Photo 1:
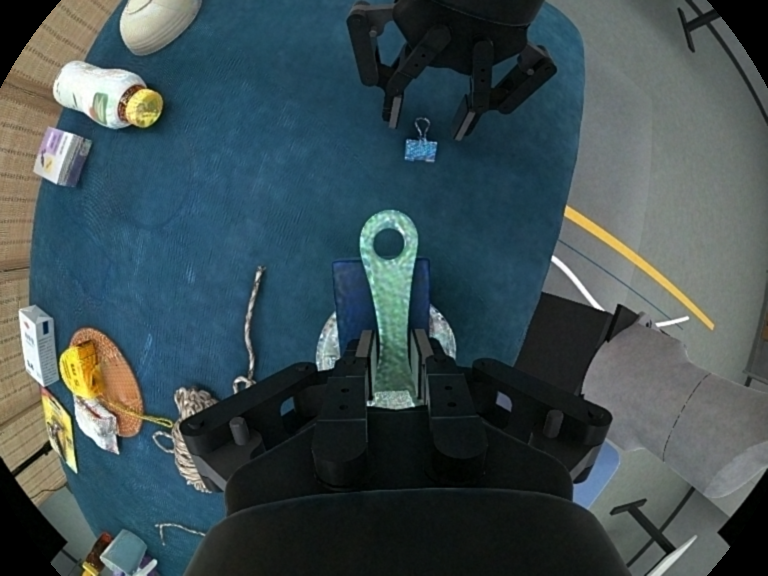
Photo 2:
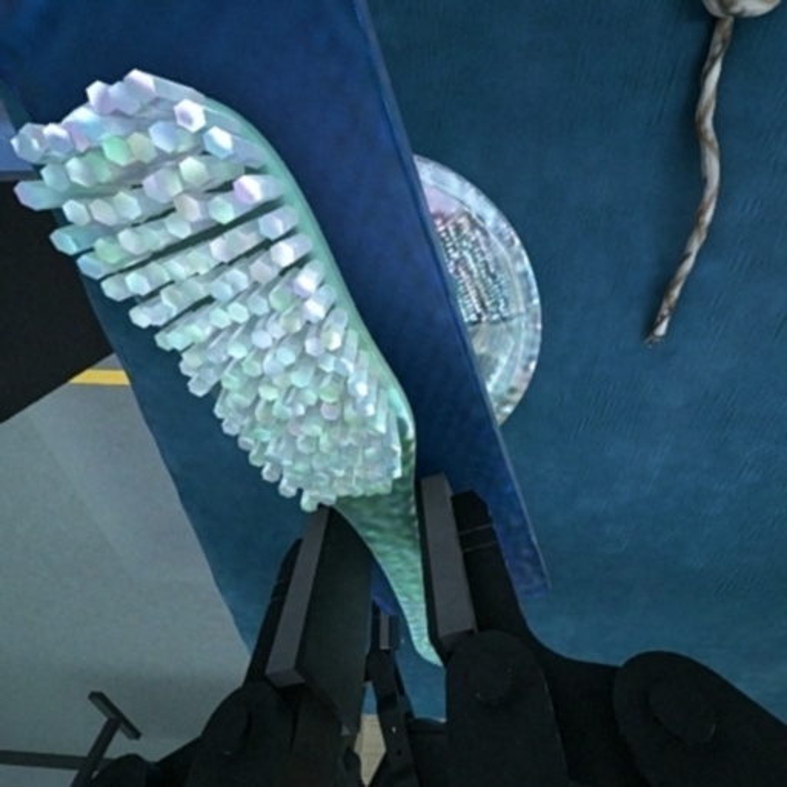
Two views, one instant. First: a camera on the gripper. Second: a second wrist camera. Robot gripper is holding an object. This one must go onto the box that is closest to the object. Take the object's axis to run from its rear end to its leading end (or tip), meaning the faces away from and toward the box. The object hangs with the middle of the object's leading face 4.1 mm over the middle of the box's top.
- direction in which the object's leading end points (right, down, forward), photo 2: [0.03, -0.53, 0.85]
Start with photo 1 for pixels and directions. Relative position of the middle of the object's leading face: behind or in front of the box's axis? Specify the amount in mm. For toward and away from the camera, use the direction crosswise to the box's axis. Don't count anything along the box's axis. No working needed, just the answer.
in front, 20.5 mm
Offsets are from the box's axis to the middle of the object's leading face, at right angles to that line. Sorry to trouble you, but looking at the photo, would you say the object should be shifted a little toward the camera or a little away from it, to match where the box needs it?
away
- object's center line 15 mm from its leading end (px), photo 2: (375, 552)
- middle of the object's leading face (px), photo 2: (380, 495)
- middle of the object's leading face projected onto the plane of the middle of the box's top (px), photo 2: (381, 482)
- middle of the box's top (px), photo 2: (359, 409)
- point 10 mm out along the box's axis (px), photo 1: (388, 399)
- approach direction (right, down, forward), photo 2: [0.06, -0.52, 0.85]
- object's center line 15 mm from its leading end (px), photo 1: (395, 371)
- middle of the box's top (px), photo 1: (386, 391)
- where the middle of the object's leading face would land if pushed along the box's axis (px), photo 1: (392, 358)
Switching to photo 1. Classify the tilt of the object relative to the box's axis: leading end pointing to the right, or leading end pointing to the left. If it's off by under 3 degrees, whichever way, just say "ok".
ok
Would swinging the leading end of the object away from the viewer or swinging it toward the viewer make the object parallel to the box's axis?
toward
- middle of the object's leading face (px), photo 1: (393, 361)
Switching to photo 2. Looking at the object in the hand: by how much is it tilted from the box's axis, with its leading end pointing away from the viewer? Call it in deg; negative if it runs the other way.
0
